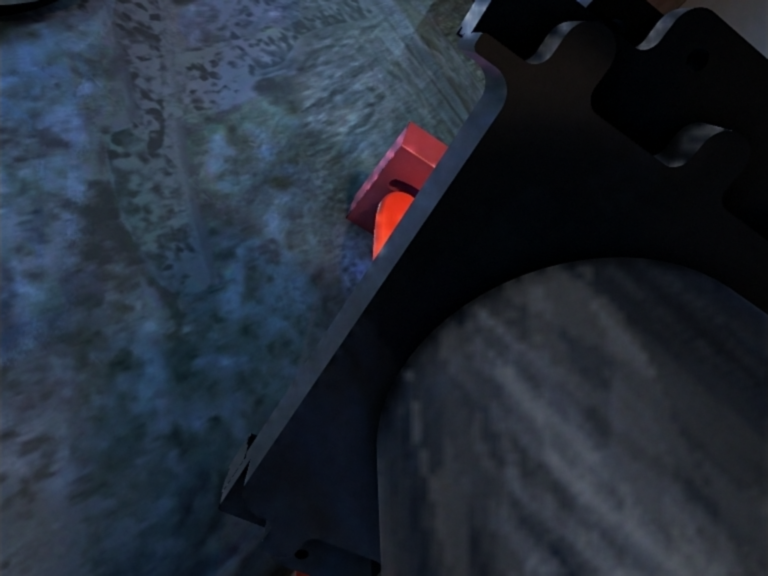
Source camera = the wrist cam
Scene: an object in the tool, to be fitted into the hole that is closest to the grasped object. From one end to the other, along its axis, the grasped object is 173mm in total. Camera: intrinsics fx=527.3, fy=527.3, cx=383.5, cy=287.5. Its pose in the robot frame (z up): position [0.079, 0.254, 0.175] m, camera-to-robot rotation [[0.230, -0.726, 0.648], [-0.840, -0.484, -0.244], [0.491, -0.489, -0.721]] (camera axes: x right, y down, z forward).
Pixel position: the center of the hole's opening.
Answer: (412, 194)
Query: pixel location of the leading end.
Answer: (407, 198)
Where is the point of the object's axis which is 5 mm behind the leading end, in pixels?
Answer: (405, 205)
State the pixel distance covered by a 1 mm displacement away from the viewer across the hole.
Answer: 1.8
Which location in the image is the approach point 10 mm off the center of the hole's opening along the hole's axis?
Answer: (408, 208)
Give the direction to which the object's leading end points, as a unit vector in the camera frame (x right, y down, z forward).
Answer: [0.14, -0.73, 0.67]
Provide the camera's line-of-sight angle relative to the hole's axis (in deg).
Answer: 39.1 degrees
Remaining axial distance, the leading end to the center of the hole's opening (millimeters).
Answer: 1.2 mm
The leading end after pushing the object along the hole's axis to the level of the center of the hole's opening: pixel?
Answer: (407, 197)
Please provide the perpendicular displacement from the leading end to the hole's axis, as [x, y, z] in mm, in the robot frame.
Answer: [0.0, -1.0, 2.6]
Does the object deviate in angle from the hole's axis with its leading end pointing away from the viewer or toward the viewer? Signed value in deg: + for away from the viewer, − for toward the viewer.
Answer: 2.0
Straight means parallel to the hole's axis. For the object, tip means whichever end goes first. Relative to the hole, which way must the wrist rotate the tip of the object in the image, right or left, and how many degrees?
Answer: Right, 5.2 degrees
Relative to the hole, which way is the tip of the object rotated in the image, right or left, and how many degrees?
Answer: Left, 5.2 degrees
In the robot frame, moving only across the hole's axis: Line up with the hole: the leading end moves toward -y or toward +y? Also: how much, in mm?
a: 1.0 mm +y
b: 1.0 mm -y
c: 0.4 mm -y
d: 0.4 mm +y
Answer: b
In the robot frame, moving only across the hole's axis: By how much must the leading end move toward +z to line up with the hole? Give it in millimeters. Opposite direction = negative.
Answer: 2.6
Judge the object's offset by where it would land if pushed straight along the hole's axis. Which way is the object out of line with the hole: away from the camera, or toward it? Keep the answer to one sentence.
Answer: It is out of line away from the camera.
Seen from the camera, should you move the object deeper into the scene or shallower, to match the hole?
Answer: Shallower
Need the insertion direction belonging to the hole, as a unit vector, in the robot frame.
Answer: [1.00, 0.00, 0.00]
